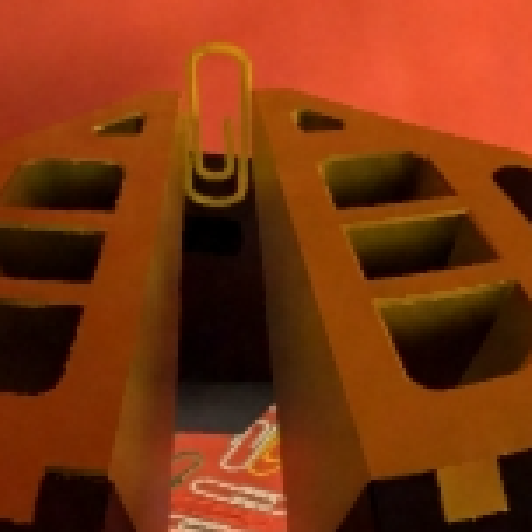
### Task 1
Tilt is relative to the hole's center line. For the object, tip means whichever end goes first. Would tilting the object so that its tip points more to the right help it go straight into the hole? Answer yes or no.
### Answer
no
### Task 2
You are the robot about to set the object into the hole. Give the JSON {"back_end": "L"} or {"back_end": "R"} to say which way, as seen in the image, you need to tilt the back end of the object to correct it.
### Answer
{"back_end": "R"}
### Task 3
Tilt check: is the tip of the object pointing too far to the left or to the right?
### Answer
right
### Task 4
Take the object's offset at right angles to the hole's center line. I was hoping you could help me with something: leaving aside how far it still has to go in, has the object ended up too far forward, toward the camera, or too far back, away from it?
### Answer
back
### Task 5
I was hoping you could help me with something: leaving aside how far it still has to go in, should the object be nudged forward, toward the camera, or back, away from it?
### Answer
forward
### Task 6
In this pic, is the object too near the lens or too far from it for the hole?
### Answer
Too far
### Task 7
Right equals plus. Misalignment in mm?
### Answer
1.3 mm
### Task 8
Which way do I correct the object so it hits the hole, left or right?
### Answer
left
